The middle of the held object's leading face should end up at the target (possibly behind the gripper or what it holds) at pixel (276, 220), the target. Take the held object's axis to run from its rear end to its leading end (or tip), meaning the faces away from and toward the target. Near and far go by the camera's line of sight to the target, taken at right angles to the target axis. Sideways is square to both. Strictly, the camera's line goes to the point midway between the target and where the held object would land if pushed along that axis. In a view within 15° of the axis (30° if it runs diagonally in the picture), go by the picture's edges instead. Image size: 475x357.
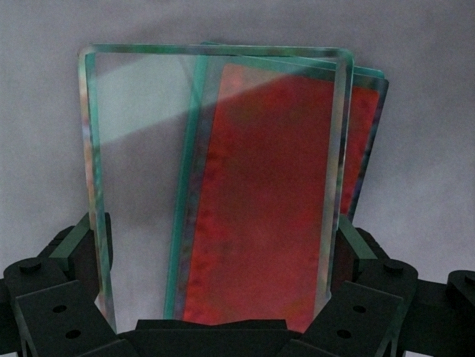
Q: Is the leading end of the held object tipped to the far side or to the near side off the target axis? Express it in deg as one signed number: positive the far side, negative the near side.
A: 7
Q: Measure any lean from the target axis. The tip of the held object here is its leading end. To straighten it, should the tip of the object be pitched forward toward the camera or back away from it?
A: The tip should be pitched forward toward the camera.
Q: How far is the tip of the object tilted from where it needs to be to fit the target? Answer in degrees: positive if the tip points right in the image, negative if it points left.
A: +10°
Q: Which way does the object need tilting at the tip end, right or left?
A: Left
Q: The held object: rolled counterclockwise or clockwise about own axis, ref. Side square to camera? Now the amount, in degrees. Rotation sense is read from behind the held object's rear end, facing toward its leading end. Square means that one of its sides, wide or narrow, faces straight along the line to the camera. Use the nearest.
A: 1° counterclockwise
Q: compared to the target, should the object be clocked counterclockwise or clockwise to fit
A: clockwise
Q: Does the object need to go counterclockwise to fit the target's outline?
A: No
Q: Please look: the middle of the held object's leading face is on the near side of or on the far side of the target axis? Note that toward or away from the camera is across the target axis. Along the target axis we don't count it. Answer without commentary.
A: Near side
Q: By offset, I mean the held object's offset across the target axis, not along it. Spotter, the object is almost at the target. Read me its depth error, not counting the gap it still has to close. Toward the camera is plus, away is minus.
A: +18 mm
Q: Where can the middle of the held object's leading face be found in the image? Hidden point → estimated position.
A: (215, 242)
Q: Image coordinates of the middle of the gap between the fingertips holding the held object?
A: (217, 235)
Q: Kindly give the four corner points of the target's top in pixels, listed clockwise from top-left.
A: (214, 48), (395, 81), (319, 341), (168, 346)
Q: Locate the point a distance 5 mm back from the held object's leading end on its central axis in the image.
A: (214, 249)
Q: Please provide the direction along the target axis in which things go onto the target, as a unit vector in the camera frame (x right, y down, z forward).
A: [-0.25, -0.35, 0.91]
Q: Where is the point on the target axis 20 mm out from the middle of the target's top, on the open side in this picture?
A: (294, 244)
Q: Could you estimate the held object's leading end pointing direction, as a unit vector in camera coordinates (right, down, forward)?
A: [-0.04, -0.32, 0.95]
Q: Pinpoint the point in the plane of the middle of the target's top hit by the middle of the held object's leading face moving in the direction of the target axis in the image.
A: (205, 217)
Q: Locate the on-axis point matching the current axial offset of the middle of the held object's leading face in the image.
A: (294, 244)
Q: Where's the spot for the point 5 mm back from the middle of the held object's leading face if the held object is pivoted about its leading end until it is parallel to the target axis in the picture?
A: (218, 250)
